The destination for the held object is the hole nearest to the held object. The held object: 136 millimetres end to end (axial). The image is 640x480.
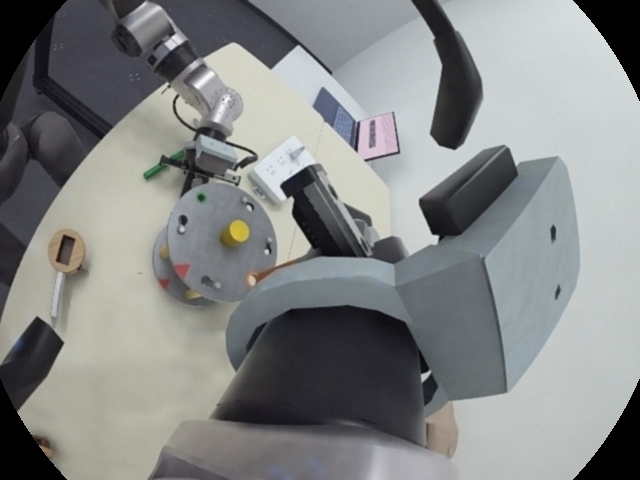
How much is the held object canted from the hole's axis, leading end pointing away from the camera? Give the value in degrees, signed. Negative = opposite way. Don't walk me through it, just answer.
0

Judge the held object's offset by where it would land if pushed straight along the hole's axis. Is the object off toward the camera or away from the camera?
toward the camera

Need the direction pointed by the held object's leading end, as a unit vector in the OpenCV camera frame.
[-0.71, 0.30, 0.64]

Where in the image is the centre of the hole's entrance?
[253, 280]

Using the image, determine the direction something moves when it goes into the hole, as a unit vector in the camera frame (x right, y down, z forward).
[-0.71, 0.28, 0.64]

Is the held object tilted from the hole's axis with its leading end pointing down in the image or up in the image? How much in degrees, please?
down, 1°

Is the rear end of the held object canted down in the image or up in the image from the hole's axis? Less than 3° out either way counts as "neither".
neither

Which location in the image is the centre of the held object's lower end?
[259, 278]

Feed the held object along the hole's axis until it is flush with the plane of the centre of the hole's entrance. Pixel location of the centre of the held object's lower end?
[250, 281]

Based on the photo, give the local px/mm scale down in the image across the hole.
0.9
